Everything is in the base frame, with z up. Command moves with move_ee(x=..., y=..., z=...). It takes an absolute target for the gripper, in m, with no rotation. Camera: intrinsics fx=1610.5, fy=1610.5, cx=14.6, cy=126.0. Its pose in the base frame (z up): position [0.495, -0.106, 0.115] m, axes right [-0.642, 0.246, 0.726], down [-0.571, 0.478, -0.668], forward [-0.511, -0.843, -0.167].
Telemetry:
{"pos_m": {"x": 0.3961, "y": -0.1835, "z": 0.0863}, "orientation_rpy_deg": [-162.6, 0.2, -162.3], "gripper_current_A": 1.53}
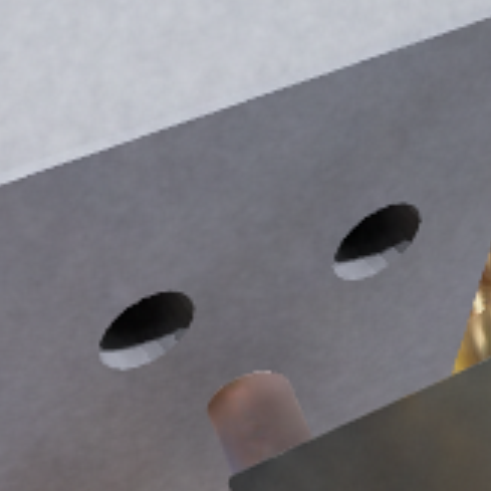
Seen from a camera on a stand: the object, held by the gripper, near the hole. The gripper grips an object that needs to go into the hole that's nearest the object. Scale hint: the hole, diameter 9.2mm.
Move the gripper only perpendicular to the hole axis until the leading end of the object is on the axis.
move_ee(x=0.3998, y=-0.1823, z=0.0832)
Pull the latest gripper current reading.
1.53 A
